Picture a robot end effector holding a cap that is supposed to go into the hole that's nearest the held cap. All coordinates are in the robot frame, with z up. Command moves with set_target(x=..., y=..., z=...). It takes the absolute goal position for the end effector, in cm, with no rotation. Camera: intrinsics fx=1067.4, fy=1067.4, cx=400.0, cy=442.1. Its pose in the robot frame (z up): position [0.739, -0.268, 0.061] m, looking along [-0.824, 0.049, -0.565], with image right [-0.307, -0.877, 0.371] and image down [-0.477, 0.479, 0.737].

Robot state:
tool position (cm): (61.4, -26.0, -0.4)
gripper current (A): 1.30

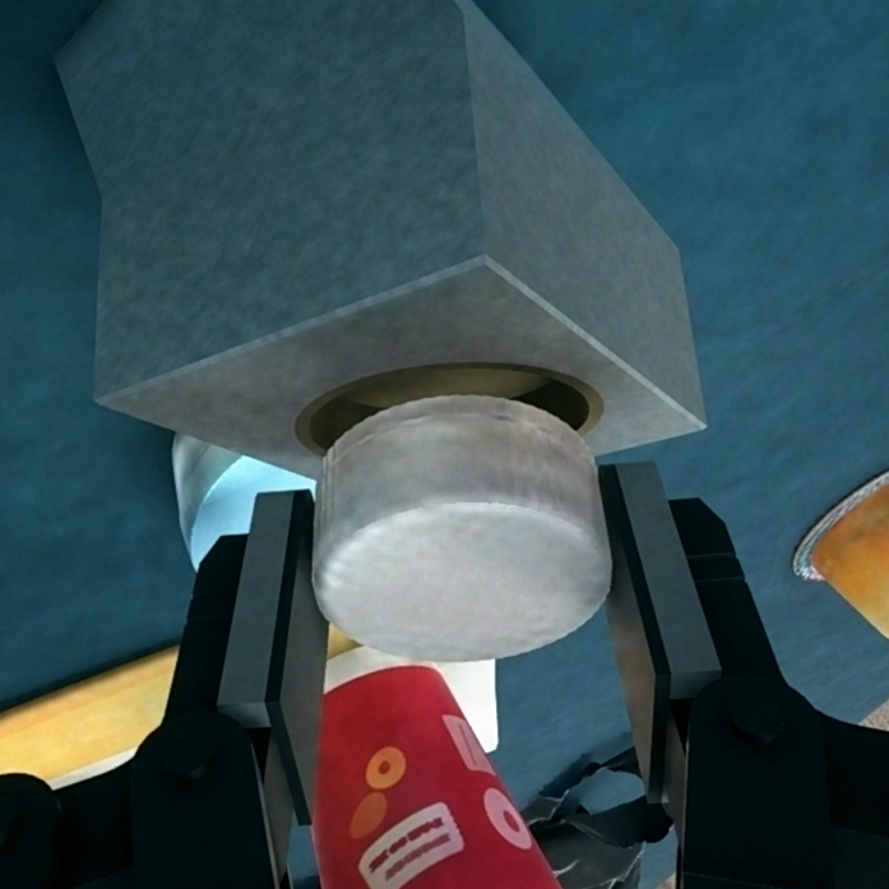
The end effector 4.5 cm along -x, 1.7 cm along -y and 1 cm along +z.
set_target(x=56.9, y=-27.7, z=0.6)

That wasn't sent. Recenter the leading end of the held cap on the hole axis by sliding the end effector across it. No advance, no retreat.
set_target(x=61.2, y=-25.9, z=-0.5)
